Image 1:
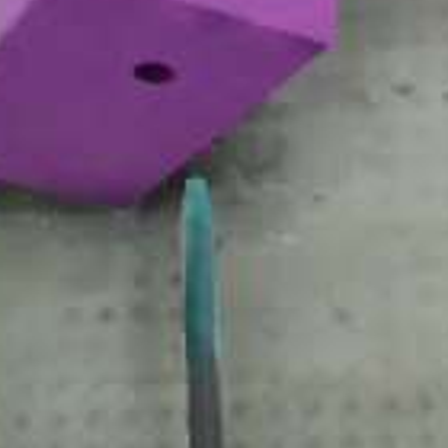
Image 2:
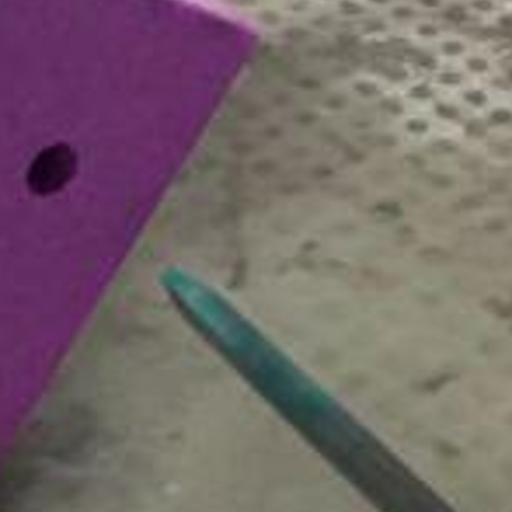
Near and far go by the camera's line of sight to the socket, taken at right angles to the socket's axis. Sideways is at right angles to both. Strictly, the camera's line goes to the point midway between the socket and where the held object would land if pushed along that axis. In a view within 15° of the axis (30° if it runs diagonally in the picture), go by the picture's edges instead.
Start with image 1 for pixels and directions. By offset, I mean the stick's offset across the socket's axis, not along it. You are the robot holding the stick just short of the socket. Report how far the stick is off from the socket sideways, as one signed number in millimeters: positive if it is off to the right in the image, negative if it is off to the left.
+5.6 mm
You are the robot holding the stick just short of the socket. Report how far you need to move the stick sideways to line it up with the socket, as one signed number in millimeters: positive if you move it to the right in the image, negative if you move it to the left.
-5.6 mm
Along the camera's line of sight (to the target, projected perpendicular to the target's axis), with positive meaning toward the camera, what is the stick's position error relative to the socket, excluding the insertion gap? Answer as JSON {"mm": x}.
{"mm": -4.6}
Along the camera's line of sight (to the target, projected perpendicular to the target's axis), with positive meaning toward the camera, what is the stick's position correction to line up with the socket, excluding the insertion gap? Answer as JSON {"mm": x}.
{"mm": 4.6}
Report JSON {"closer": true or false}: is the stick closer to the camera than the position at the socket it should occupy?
{"closer": false}
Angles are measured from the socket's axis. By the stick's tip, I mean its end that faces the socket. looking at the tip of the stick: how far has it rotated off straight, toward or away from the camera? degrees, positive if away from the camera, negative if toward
-5.1°
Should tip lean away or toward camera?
away
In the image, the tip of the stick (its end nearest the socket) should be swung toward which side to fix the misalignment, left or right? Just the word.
right
